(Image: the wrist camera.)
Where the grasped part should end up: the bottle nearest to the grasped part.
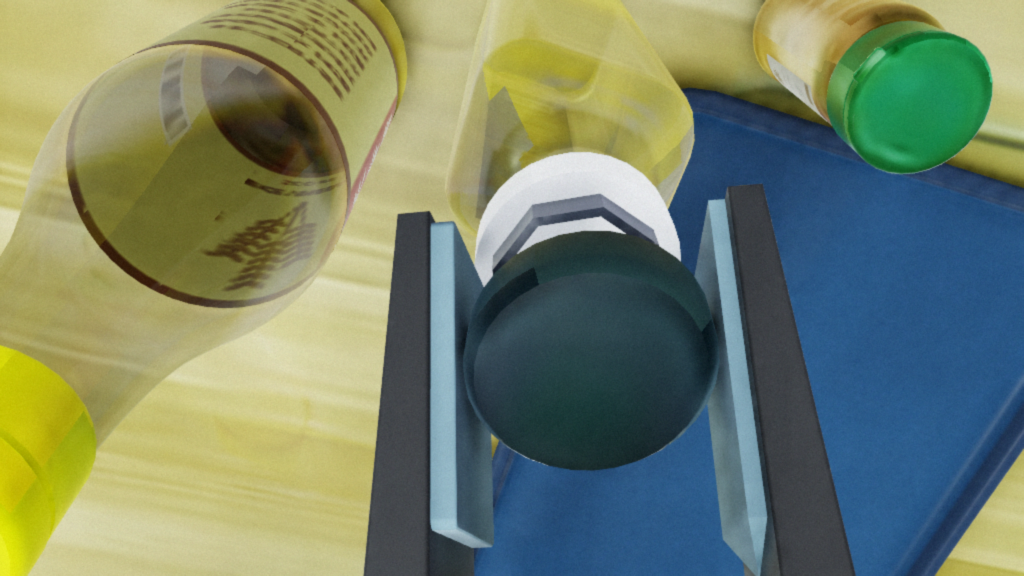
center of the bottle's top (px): (579, 288)
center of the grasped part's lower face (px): (588, 340)
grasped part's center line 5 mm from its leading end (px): (589, 360)
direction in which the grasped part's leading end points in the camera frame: [0.07, -0.45, 0.89]
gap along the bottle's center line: 19.0 mm
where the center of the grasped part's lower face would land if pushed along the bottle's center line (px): (579, 277)
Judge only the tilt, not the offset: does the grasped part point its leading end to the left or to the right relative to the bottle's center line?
right
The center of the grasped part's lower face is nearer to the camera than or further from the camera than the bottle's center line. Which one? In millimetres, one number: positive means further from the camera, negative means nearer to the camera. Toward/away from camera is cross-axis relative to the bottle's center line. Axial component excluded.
-1.9
